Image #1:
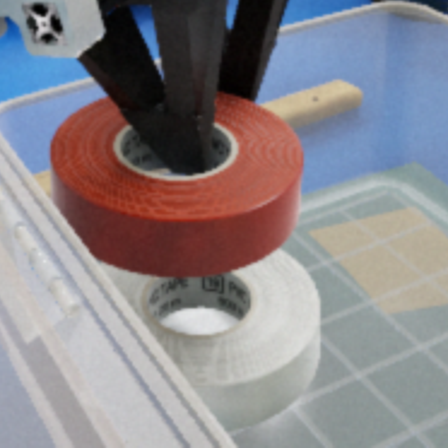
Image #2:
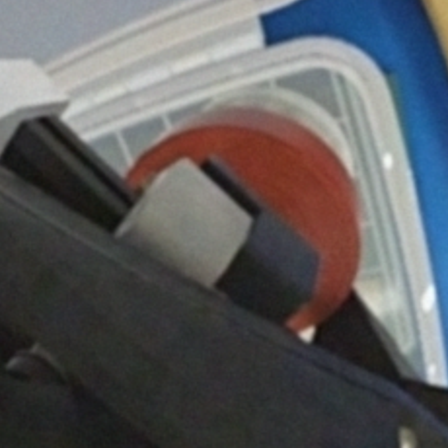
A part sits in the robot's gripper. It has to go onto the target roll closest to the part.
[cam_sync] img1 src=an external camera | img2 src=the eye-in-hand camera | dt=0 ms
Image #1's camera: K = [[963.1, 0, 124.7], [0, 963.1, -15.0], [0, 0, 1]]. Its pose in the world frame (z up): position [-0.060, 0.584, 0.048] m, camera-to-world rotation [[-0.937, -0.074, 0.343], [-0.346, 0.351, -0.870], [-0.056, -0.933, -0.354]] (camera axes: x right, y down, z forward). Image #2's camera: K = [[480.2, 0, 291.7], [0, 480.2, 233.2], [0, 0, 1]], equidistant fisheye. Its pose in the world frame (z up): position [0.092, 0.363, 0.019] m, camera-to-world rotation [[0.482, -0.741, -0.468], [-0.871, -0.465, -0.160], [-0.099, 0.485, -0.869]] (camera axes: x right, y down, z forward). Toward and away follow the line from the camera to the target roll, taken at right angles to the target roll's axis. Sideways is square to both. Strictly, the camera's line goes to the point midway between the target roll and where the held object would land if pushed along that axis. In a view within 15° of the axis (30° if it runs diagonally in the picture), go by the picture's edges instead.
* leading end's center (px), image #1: (174, 198)
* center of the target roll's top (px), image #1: (198, 298)
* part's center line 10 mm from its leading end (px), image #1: (175, 169)
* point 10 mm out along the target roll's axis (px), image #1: (197, 271)
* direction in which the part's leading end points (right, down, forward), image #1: [0.01, 0.93, 0.37]
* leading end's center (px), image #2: (244, 217)
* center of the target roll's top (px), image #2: (257, 188)
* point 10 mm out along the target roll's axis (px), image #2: (253, 199)
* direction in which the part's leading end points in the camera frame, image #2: [0.13, -0.52, 0.84]
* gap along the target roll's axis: 35.5 mm
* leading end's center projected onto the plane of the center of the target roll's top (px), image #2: (262, 174)
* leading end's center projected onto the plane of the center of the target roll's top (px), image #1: (179, 297)

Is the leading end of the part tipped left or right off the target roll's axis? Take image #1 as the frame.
left

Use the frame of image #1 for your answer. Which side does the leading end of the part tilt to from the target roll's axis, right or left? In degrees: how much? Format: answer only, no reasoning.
3° left

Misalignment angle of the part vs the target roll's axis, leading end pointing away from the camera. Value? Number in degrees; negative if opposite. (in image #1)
1

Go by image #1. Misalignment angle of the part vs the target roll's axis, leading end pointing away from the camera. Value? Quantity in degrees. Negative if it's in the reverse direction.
1
